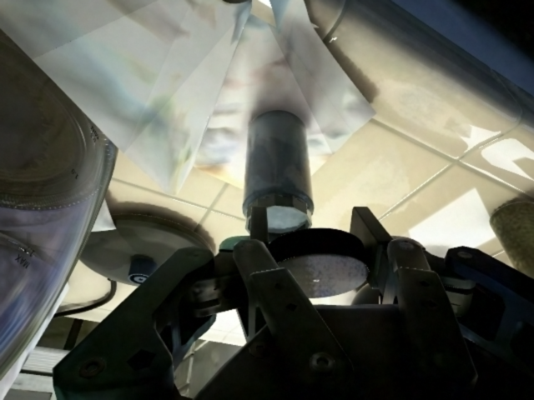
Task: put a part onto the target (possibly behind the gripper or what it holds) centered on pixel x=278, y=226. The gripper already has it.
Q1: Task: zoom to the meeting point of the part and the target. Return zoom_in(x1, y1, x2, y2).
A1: zoom_in(150, 0, 450, 300)
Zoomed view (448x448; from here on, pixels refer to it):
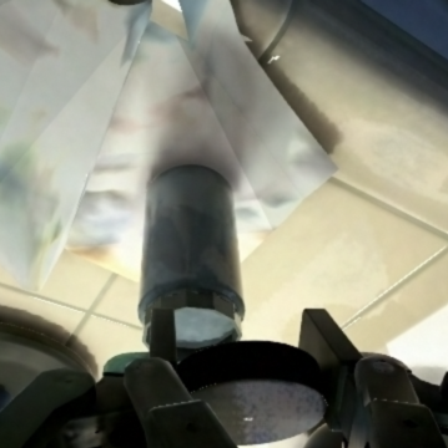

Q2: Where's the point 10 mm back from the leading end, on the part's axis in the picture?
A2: (247, 410)

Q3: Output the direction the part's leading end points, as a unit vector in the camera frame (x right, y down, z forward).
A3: [-0.01, -0.80, 0.60]

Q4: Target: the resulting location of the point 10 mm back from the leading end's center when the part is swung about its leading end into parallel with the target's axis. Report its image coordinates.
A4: (246, 409)

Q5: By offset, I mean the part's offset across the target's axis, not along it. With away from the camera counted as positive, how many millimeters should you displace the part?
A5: 27.3 mm

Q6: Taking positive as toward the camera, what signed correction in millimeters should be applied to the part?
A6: -27.3 mm

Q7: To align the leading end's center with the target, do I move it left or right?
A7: left

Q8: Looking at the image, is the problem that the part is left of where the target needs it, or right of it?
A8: It's right of it.

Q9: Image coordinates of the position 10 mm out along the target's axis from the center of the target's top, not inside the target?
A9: (192, 360)

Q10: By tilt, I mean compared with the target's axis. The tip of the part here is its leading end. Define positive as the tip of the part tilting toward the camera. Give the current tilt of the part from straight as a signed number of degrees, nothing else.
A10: 3

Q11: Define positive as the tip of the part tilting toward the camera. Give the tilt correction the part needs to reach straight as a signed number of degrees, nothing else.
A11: -3

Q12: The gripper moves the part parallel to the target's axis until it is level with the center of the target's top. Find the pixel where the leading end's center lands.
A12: (236, 289)

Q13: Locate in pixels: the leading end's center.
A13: (244, 379)

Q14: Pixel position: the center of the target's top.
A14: (191, 338)
